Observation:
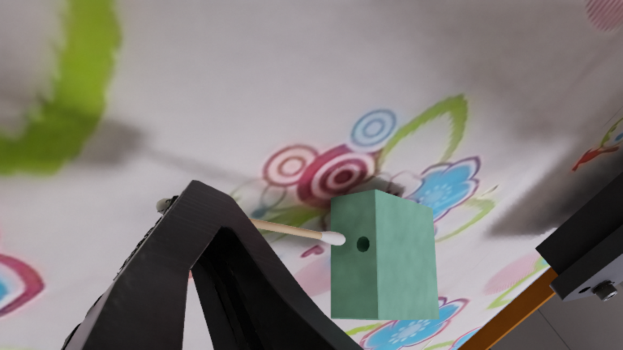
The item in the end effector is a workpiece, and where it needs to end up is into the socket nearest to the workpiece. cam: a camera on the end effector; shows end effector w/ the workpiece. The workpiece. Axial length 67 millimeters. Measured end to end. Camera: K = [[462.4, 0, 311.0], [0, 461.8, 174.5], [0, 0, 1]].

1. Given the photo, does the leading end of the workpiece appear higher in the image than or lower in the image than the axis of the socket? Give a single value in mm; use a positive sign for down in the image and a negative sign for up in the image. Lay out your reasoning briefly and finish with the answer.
Leading end at (343, 240), socket at (363, 244)
Gap along the axis ≈ 6.7 mm
Pushed straight in, it lands at (356, 242)
Its miss has a component of 0.5 px up in the image
Scale that way ≈ 3.05 px/mm
Offset = 0.5 / 3.05 = 0.2 mm
So: -0.2
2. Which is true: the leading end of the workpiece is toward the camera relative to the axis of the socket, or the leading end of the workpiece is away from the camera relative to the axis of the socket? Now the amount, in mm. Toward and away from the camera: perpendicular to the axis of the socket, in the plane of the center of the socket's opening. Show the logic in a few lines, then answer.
Leading end at (343, 240), socket at (363, 244)
Gap along the axis ≈ 6.7 mm
Pushed straight in, it lands at (356, 242)
Its miss has a component of 6.9 px away from the camera
Scale that way ≈ 2.44 px/mm
Offset = 6.9 / 2.44 = 2.8 mm
So: 2.8 mm away
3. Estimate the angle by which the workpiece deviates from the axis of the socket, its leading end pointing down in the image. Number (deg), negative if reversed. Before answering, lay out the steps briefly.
Leading end at (343, 240)
50 mm back along its center line: (218, 216)
If it were straight, that would be at (216, 216)
The difference has a component of 1.1 px up in the image
At about 4.12 px/mm, that's 1.1 / 4.12 = 0.3 mm
Its tail end leans asin(0.3 / 50) = 0° that way
So: 0
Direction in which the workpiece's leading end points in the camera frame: [0.66, 0.22, 0.72]
